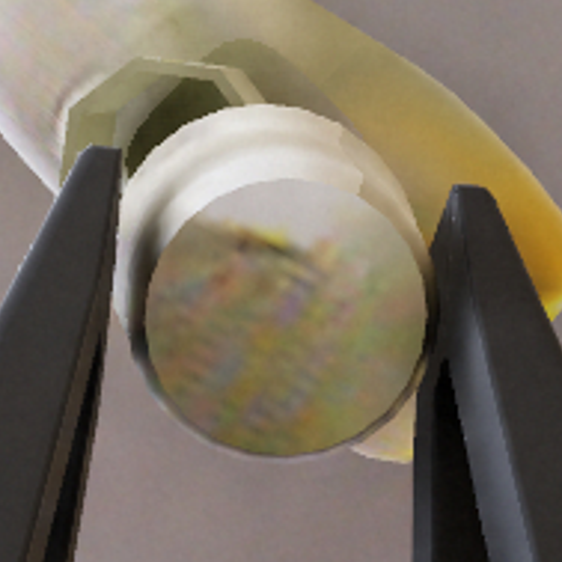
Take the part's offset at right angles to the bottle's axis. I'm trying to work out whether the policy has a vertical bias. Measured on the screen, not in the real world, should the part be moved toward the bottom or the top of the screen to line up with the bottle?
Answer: Top

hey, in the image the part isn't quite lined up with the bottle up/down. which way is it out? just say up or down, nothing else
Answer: down

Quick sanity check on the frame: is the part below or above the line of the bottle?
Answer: Below

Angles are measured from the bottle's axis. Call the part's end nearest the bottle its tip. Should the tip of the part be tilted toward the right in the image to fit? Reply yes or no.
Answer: yes

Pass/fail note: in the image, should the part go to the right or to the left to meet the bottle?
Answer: To the left

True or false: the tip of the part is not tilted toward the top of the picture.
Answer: False
